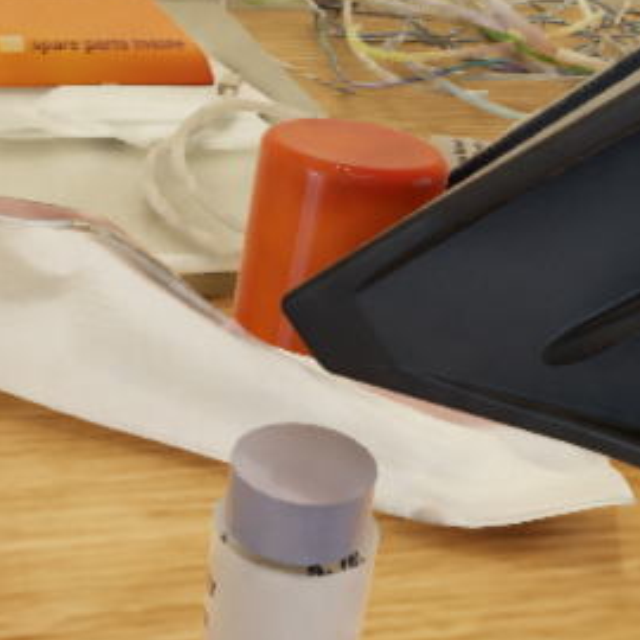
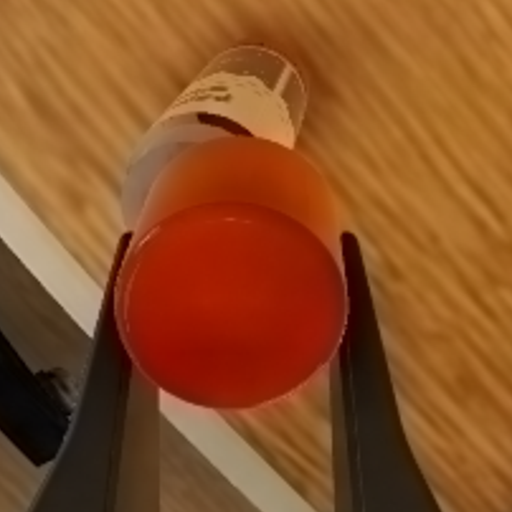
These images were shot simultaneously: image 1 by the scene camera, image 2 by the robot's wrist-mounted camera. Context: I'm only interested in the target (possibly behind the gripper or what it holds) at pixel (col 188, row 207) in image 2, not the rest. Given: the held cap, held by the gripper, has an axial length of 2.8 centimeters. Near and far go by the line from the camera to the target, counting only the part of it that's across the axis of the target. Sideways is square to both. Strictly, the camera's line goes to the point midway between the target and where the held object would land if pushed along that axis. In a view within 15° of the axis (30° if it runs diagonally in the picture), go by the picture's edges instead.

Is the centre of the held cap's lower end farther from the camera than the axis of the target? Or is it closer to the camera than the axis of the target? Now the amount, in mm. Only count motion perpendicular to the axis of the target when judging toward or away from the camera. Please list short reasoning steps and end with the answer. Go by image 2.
Image 2: leading end at (240, 228), target at (188, 207)
Image 1: leading end at (322, 323), target at (304, 461)
Let g be the gap along the axis, d the offset away from image 2's camera, and s the offset to the right in image 2
s ≈ 8.1 mm
In image 2 it looks -0.7 mm out along the axis: 0.37 g + 0.93 d - 0.06 s = -0.7
In image 1 it looks 20.7 mm out along the axis: 0.84 g - 0.35 d + 0.42 s = 20.7
Solving: g = 17.6 mm, d = -7.2 mm
So: Closer, 7.2 mm
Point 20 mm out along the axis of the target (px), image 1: (322, 344)
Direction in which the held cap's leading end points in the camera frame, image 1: [-0.10, 0.87, 0.48]
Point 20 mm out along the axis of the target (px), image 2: (164, 255)
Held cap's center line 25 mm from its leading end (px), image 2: (235, 307)
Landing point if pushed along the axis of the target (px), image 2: (253, 188)
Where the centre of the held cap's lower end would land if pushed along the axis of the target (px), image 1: (307, 423)
